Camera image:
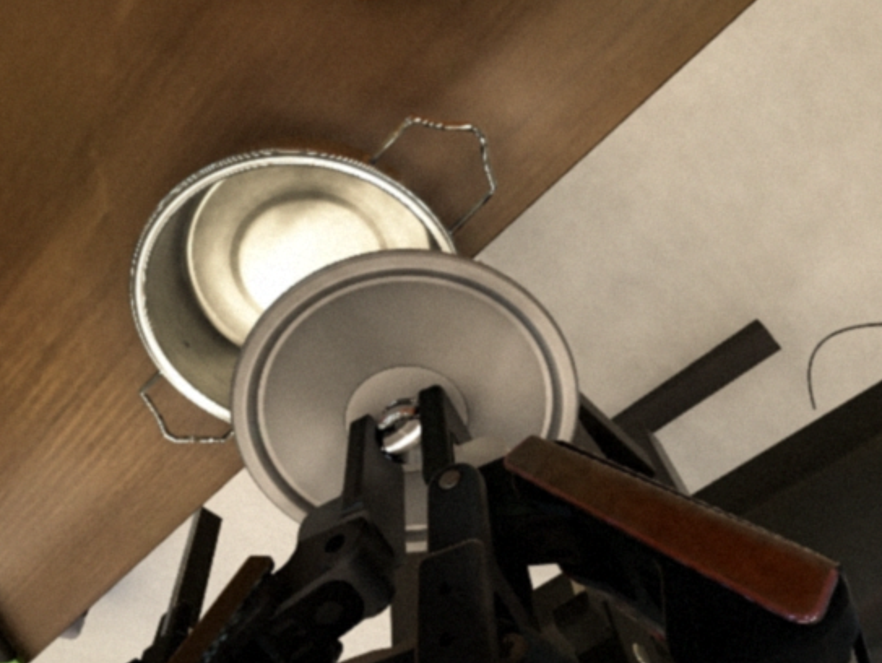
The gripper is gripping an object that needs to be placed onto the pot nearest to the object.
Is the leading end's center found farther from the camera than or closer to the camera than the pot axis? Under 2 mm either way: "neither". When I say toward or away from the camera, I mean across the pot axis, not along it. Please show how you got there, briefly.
Leading end at (403, 404), pot at (303, 314)
Gap along the axis ≈ 21.8 mm
Pushed straight on, it lands at (400, 360)
Its miss has a component of 42.6 px farther from the camera
Scale that way ≈ 2.74 px/mm
Offset = 42.6 / 2.74 = 15.5 mm
Final answer: Farther
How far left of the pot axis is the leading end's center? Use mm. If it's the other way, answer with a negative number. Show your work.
Leading end at (403, 404), pot at (303, 314)
Gap along the axis ≈ 21.8 mm
Pushed straight on, it lands at (400, 360)
Its miss has a component of 98.9 px right
Scale that way ≈ 3.29 px/mm
Offset = 98.9 / 3.29 = 30.1 mm
Final answer: -30.1
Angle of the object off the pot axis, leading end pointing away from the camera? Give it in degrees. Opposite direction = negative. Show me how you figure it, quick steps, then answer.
Leading end at (403, 404)
10 mm back along its center line: (404, 423)
If it were straight, that would be at (405, 428)
The difference has a component of 4.1 px closer to the camera
At about 2.83 px/mm, that's 4.1 / 2.83 = 1.4 mm
Its tail end leans asin(1.4 / 10) = 8° that way, so its leading end points farther from the camera
Final answer: +8
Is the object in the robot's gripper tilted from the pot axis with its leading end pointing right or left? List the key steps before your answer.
Leading end at (403, 404)
10 mm back along its center line: (404, 423)
If it were straight, that would be at (405, 428)
The difference has a component of 1.2 px left
At about 3.68 px/mm, that's 1.2 / 3.68 = 0.3 mm
Its tail end leans asin(0.3 / 10) = 2° that way, so its leading end points right
Final answer: Right
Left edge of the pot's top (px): (128, 307)
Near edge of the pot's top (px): (301, 147)
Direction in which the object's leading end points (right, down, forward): [-0.04, -0.39, 0.92]
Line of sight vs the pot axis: 32°
